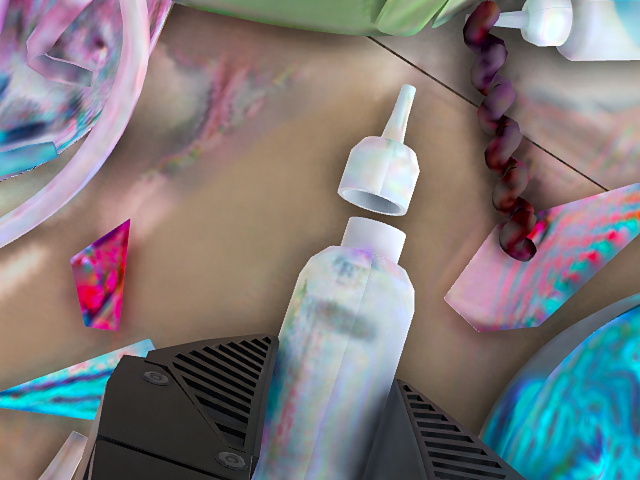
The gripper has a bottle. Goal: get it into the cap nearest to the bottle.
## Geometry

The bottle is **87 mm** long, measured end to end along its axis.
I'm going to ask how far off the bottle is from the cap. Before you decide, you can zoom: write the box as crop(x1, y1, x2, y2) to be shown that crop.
crop(190, 100, 540, 450)
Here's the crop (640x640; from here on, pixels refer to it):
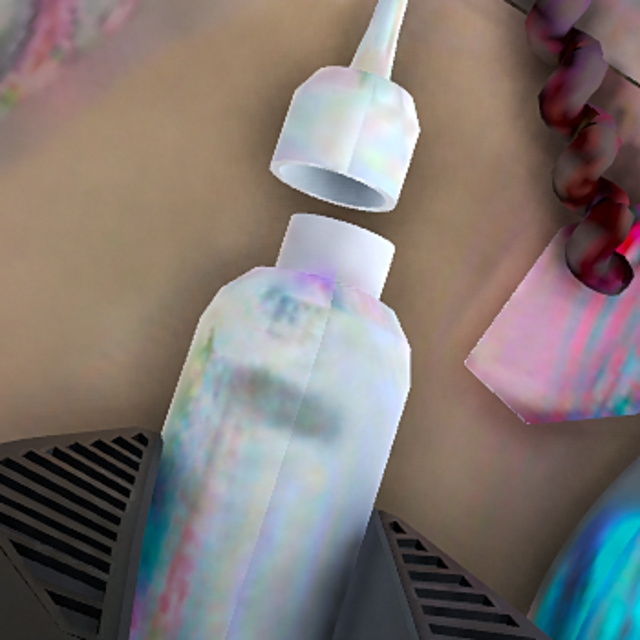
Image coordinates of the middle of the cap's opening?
(332, 186)
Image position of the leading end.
(343, 232)
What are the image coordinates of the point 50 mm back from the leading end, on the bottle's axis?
(233, 573)
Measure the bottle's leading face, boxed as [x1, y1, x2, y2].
[291, 213, 394, 251]
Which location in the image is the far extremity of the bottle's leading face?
(339, 242)
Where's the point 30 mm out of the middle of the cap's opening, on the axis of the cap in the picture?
(270, 376)
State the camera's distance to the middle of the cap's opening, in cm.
20.2 cm
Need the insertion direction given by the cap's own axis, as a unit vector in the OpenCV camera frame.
[0.31, -0.93, 0.18]
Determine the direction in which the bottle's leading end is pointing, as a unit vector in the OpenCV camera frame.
[0.31, -0.94, 0.15]
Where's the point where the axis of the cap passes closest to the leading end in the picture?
(316, 235)
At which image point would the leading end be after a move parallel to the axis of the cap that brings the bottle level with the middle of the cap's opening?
(359, 181)
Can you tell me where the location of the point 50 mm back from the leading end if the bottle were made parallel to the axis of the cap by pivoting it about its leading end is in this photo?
(232, 573)
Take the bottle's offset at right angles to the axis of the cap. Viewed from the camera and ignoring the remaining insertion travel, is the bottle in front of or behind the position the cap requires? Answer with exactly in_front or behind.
in_front
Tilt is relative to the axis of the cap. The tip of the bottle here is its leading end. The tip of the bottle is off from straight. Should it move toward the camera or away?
away
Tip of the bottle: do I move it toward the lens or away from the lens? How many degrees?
Away from the lens, 1.7°
